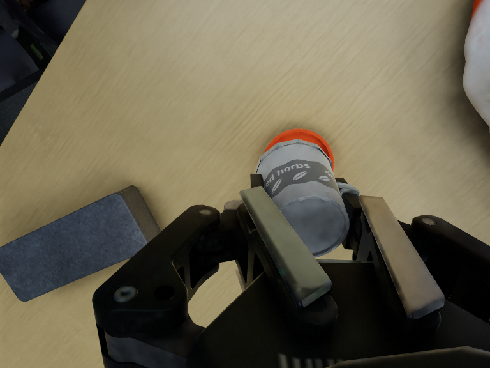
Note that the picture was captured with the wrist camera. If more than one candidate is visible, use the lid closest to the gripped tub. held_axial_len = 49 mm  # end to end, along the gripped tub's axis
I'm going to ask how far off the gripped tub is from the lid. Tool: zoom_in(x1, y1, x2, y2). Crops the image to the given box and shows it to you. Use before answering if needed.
zoom_in(190, 90, 380, 280)
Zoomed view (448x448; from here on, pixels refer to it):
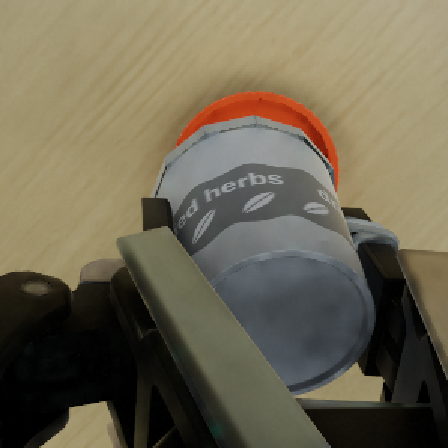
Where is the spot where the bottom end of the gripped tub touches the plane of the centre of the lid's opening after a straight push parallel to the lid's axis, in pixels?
x=235, y=171
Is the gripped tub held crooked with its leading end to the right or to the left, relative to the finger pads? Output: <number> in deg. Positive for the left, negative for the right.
1
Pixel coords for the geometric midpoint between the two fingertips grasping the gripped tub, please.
x=245, y=239
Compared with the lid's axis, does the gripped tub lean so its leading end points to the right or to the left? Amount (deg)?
Left, 7 deg
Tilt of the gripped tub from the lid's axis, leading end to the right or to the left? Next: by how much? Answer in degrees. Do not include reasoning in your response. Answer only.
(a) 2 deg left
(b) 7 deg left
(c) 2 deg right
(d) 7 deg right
b
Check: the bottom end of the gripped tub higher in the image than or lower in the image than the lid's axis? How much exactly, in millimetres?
Higher, 1 mm
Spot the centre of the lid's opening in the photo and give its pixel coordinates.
x=253, y=176
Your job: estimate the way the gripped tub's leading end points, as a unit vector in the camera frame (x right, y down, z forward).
[-0.02, -0.52, 0.85]
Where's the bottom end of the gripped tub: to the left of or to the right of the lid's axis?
Left
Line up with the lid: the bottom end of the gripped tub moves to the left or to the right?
Right
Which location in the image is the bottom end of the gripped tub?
x=241, y=200
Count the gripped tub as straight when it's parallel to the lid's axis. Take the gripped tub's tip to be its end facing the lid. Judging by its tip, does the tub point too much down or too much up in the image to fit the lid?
up
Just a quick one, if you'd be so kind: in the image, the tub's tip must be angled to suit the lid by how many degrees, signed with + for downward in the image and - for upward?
+19°
